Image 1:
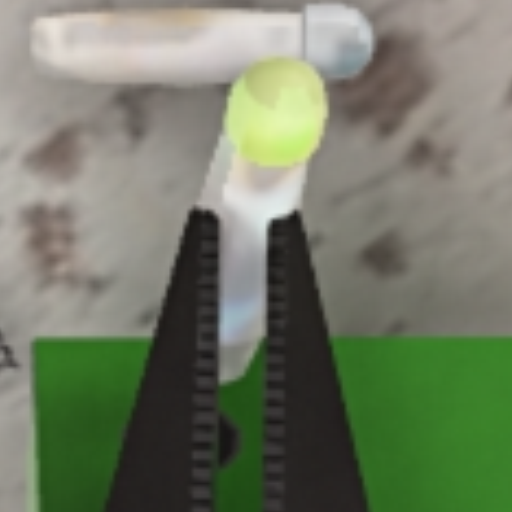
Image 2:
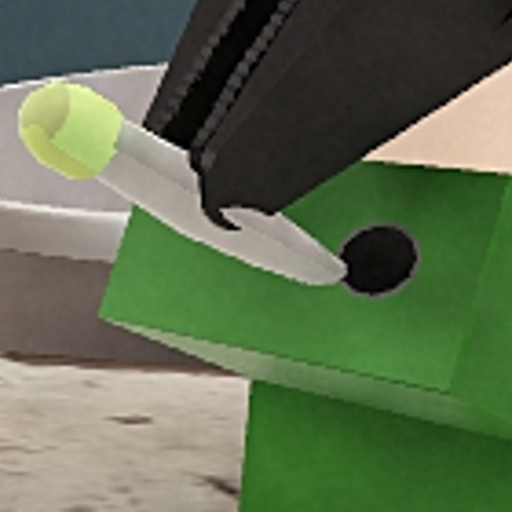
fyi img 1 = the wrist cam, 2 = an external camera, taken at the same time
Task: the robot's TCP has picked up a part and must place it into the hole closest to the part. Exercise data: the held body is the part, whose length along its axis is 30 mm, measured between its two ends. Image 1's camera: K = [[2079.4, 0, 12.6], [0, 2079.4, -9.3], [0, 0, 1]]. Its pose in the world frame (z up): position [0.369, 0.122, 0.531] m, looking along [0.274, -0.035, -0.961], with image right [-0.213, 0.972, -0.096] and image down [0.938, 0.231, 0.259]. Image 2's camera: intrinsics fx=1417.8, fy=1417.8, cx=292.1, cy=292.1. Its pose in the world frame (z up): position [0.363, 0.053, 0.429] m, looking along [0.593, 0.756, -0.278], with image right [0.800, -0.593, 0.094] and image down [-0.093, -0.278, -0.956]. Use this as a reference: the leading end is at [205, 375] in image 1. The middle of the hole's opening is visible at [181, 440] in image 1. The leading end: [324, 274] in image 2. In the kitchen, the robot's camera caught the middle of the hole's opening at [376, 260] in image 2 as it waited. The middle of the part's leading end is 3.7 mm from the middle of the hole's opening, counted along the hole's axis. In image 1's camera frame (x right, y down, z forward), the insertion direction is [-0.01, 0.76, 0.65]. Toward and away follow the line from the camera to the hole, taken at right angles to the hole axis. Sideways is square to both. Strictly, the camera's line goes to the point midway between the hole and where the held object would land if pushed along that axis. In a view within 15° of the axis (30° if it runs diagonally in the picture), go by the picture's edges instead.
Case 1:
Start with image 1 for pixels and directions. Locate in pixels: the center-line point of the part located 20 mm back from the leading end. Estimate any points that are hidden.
[254, 184]
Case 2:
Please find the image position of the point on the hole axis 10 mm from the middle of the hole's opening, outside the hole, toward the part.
[192, 346]
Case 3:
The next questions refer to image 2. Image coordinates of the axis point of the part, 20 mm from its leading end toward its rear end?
[145, 169]
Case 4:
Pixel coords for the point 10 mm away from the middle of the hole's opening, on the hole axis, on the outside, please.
[302, 218]
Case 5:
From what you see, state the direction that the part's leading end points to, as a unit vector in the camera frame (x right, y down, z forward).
[0.63, 0.35, 0.70]
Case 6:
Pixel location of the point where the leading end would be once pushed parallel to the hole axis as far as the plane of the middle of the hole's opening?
[351, 288]
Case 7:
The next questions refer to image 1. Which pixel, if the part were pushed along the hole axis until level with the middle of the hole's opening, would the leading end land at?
[201, 410]
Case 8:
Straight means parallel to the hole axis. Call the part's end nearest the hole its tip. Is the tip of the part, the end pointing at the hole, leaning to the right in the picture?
No
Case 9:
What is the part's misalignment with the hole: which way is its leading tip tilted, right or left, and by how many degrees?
Left, 5 degrees
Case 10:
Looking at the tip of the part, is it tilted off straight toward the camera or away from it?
Away
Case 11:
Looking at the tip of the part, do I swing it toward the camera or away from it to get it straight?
Toward
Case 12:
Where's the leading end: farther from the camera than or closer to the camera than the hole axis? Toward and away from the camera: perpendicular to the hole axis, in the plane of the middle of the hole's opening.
Farther
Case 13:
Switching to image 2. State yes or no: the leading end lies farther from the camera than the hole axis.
Yes
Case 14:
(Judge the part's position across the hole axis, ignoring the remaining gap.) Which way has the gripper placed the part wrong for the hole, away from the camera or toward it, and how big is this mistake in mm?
Away from the camera, 0.9 mm.
